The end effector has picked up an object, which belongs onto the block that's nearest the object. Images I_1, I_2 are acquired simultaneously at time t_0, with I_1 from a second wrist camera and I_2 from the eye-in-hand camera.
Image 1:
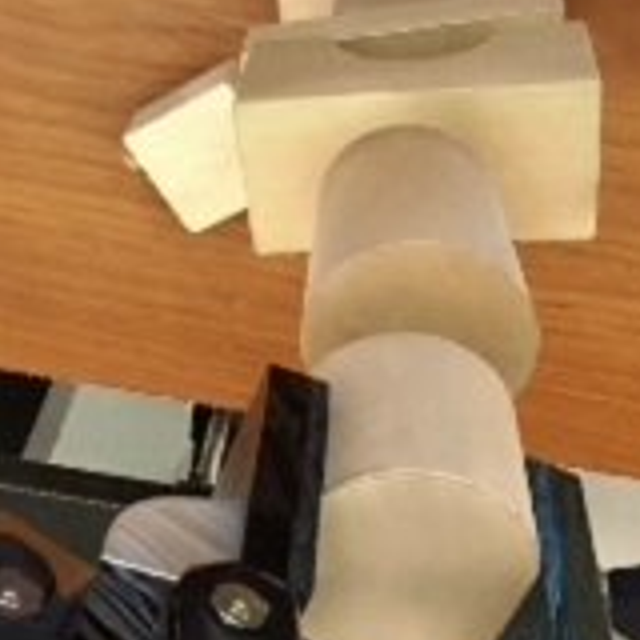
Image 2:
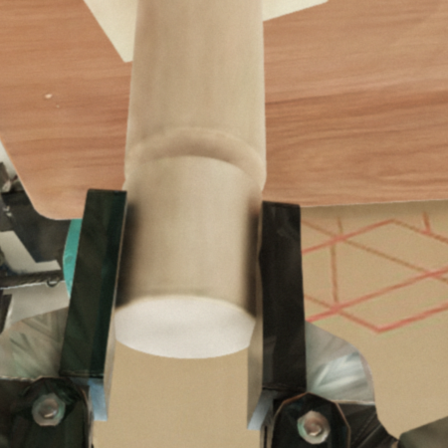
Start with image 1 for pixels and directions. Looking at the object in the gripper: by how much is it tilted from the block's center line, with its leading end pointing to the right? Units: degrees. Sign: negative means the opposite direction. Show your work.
Leading end at (401, 428)
30 mm back along its center line: (407, 581)
If it were straight, that would be at (396, 598)
The difference has a component of 10.5 px to the right
At about 9.27 px/mm, that's 10.5 / 9.27 = 1.1 mm
Its tail end leans asin(1.1 / 30) = 2° that way, so its leading end points to the left
Answer: -2

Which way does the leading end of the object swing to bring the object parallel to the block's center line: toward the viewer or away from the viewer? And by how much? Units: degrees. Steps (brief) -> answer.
Leading end at (401, 428)
30 mm back along its center line: (407, 581)
If it were straight, that would be at (396, 598)
The difference has a component of 16.6 px toward the viewer
At about 6.54 px/mm, that's 16.6 / 6.54 = 2.5 mm
Its tail end leans asin(2.5 / 30) = 5° that way, so its leading end points away from the viewer
Answer: 5° toward

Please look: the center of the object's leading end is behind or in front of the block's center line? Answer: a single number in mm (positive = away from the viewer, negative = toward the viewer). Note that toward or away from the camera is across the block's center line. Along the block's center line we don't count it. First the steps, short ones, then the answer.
Image 1: leading end at (401, 428), block at (418, 348)
Image 2: leading end at (192, 194), block at (195, 177)
Let g be the gap along the axis, d the offset away from image 1's camera, and s the offset to the right in image 1
s ≈ -1.9 mm
In image 1 it looks 10.2 mm out along the axis: 0.56 g + 0.83 d + 0.01 s = 10.2
In image 2 it looks 3.5 mm out along the axis: 0.77 g - 0.6 d + 0.23 s = 3.5
Solving: g = 9.6 mm, d = 5.8 mm
Answer: 5.8

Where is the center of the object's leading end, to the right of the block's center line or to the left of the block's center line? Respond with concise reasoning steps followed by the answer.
Leading end at (401, 428), block at (418, 348)
Gap along the axis ≈ 9.7 mm
Pushed straight on, it lands at (403, 383)
Its miss has a component of 14.4 px to the left
Scale that way ≈ 7.55 px/mm
Offset = 14.4 / 7.55 = 1.9 mm
Answer: left
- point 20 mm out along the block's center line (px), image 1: (416, 443)
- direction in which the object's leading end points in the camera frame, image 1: [0.00, -0.55, 0.84]
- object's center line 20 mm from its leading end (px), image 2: (186, 282)
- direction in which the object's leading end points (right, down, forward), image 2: [0.04, -0.83, 0.56]
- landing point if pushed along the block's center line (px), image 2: (194, 159)

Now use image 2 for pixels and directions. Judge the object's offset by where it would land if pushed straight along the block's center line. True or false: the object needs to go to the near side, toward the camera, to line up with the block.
False
